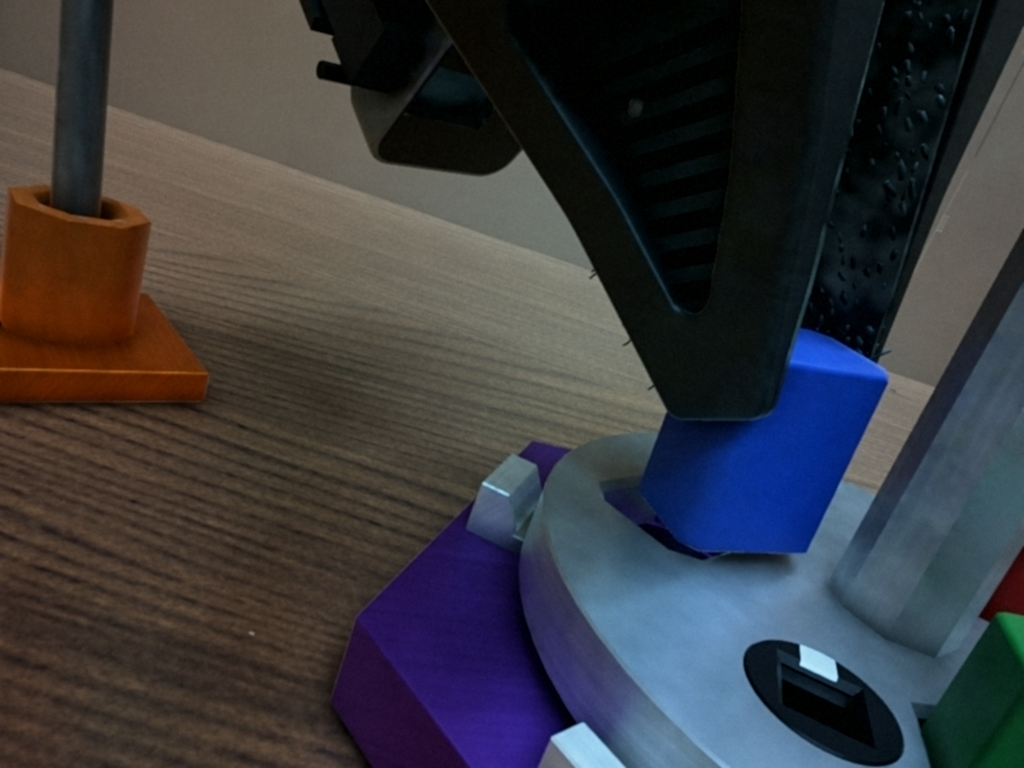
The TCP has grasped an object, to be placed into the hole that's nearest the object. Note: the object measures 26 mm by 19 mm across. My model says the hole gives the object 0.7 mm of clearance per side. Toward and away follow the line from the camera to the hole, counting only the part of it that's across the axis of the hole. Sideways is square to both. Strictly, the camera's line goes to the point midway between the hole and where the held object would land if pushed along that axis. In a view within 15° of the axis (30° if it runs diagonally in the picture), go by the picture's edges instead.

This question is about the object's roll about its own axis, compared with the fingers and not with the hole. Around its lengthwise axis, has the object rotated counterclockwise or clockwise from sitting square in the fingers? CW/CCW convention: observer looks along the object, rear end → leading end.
Clockwise

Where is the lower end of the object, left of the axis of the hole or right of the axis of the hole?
Right

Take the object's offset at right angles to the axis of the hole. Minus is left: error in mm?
5.9 mm

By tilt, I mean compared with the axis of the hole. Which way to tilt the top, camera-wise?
Away from the camera.

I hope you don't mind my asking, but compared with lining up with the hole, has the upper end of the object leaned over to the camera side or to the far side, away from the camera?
Camera side

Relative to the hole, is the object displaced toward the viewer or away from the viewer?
Toward the viewer

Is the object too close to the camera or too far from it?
Too close

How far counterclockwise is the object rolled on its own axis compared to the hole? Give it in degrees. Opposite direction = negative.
-23

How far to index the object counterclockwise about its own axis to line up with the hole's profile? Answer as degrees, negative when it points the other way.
23

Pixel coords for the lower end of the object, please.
(720, 520)

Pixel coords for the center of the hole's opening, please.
(685, 510)

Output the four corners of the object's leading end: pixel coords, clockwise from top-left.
(628, 484), (751, 492), (818, 558), (682, 554)

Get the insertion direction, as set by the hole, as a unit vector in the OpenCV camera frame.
[-0.31, 0.89, 0.33]

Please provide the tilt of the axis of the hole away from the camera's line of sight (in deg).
67

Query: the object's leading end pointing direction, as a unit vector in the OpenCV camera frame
[-0.25, 0.90, 0.37]

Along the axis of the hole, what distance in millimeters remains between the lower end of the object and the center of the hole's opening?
2.5 mm

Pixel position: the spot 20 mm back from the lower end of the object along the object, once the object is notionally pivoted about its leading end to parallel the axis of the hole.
(772, 413)

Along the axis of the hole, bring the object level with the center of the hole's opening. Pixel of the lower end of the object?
(714, 533)
